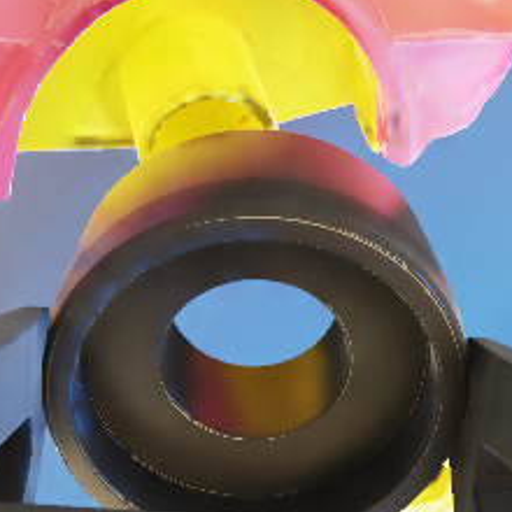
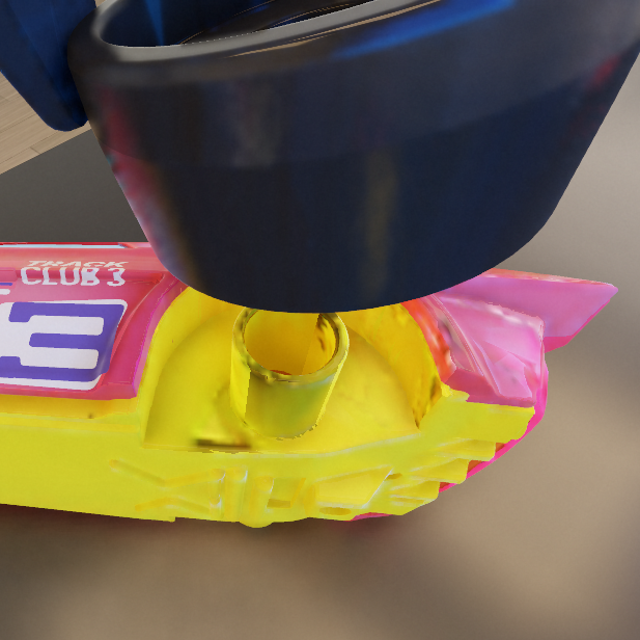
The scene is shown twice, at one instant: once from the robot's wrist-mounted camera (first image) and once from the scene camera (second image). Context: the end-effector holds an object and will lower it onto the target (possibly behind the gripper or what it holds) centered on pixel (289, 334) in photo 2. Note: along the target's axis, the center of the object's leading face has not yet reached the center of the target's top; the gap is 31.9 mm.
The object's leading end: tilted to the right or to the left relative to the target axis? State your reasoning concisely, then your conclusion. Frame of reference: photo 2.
Leading end at (322, 183)
10 mm back along its center line: (319, 98)
If it were straight, that would be at (340, 101)
The difference has a component of 21.2 px to the left
At about 10.08 px/mm, that's 21.2 / 10.08 = 2.1 mm
Its tail end leans asin(2.1 / 10) = 12° that way, so its leading end points to the right
Answer: right
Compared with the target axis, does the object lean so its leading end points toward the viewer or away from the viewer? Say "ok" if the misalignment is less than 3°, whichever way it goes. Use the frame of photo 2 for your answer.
toward
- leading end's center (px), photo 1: (253, 292)
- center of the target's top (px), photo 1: (210, 151)
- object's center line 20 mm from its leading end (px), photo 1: (255, 385)
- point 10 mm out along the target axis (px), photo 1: (222, 191)
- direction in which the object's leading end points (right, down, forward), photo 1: [-0.01, -0.51, 0.86]
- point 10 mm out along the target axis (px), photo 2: (297, 298)
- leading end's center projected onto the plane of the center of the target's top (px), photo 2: (290, 334)
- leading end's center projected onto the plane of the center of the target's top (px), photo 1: (211, 151)
